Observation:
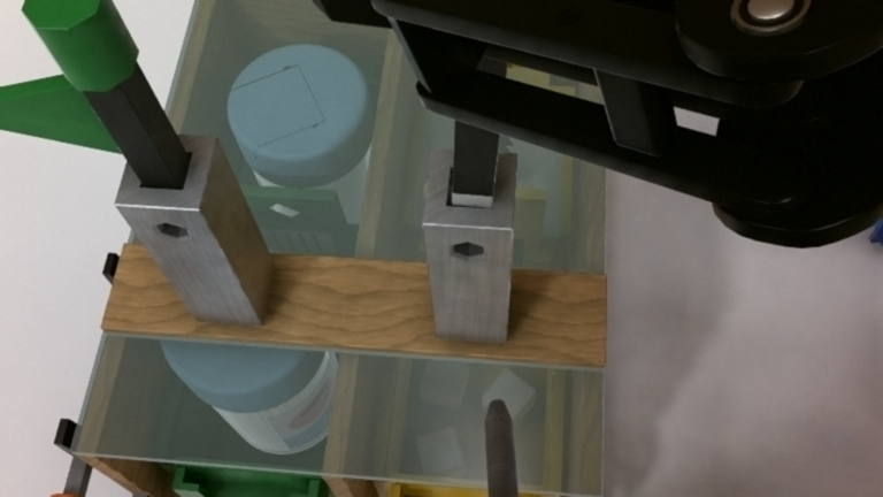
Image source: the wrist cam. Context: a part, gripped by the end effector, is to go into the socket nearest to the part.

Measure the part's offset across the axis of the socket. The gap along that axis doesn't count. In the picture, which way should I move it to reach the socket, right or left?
left
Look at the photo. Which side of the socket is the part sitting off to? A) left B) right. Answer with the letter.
B
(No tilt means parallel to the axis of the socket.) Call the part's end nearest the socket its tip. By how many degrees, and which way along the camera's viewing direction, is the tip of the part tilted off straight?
18° away from the camera
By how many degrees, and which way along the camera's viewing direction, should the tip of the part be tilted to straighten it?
18° toward the camera
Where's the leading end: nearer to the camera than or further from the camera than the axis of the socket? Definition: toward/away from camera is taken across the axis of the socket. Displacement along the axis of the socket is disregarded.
Further
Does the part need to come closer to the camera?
Yes.
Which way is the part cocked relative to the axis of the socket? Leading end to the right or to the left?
Left
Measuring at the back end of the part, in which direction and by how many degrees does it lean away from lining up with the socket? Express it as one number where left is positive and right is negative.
-6°
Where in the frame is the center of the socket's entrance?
[468, 251]
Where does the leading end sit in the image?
[497, 402]
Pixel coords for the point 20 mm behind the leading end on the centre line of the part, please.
[502, 485]
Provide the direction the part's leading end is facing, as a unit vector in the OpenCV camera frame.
[-0.01, -0.70, 0.71]
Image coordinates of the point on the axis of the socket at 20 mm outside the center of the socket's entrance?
[460, 332]
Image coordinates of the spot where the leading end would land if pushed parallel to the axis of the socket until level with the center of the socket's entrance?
[506, 258]
